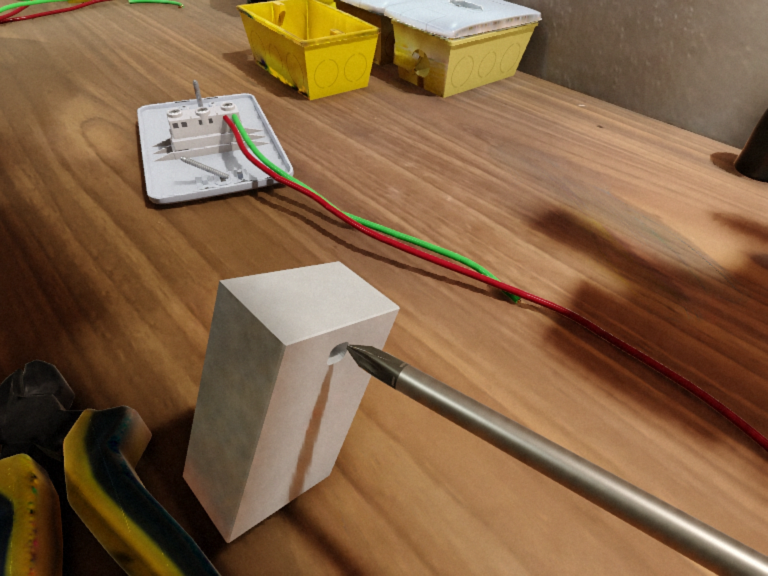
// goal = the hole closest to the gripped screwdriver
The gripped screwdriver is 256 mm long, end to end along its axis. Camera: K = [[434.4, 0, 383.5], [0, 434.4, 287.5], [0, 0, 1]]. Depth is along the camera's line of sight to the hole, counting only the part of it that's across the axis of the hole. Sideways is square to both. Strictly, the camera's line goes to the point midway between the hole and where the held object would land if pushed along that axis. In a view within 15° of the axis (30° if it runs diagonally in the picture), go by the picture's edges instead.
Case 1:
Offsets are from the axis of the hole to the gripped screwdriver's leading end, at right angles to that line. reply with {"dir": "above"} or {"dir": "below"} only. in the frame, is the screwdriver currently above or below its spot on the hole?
{"dir": "above"}
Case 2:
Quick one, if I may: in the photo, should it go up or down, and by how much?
Down, 2.6 mm
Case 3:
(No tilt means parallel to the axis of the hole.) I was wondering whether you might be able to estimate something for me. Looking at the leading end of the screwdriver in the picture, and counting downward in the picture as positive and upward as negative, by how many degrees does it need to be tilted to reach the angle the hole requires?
-11°
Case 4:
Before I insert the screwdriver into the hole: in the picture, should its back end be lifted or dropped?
Dropped
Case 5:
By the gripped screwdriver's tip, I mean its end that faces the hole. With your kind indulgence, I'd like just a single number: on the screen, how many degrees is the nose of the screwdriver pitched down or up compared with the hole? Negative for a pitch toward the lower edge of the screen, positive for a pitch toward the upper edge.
-11°
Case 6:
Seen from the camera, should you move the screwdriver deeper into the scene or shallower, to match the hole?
Deeper
